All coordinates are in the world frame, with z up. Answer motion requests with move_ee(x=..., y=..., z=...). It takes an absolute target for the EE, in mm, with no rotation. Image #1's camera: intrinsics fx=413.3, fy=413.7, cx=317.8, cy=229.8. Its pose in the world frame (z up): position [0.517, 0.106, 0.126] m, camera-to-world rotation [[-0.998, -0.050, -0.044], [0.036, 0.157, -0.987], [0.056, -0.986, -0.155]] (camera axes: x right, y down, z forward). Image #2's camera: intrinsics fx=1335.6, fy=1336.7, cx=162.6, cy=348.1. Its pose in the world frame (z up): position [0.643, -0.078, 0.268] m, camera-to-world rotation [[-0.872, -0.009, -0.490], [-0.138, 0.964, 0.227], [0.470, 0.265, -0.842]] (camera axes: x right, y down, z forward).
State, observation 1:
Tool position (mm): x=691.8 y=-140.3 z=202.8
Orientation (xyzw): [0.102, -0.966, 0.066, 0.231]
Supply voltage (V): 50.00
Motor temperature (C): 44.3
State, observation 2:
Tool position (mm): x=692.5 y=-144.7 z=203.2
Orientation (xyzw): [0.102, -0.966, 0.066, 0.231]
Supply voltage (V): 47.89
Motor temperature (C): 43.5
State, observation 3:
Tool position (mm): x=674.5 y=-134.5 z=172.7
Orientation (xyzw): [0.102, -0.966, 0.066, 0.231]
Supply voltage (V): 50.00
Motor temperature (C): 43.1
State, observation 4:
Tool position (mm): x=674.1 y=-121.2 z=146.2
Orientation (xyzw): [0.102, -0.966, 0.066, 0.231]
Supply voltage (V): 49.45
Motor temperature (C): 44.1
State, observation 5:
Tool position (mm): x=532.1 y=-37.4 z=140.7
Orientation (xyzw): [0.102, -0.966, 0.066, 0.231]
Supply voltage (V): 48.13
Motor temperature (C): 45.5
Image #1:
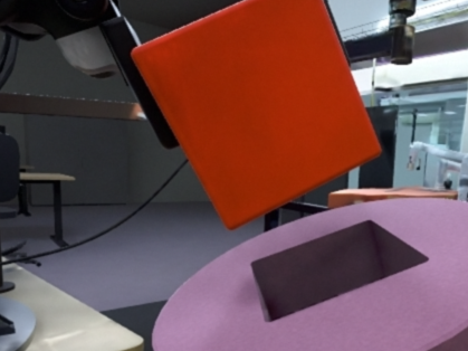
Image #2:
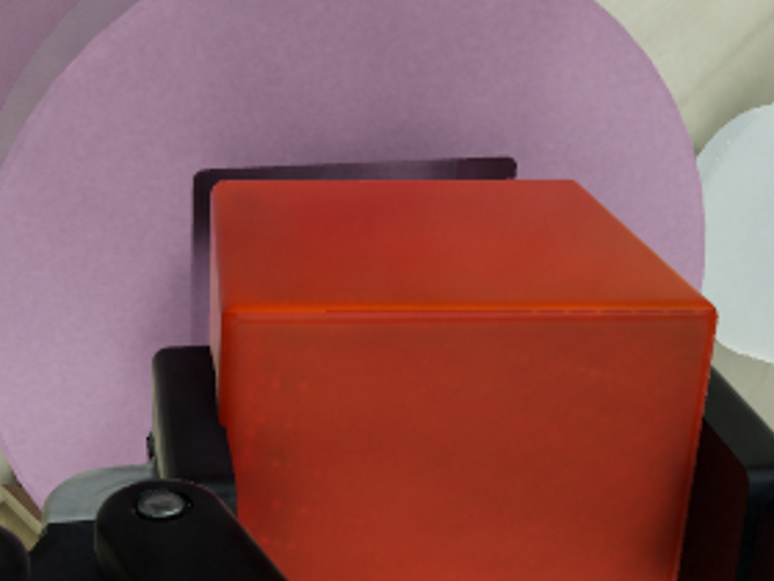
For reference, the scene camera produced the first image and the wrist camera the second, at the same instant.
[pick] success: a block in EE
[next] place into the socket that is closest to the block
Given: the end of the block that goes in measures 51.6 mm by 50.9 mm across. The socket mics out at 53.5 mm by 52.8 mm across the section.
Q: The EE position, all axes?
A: x=532.1 y=-37.4 z=140.7
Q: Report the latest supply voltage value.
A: 48.13 V
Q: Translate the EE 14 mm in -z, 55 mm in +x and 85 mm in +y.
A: move_ee(x=587.1, y=47.6, z=126.7)
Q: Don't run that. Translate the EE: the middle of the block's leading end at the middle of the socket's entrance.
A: move_ee(x=518.6, y=-35.7, z=113.8)
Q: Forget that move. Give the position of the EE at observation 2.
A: x=692.5 y=-144.7 z=203.2
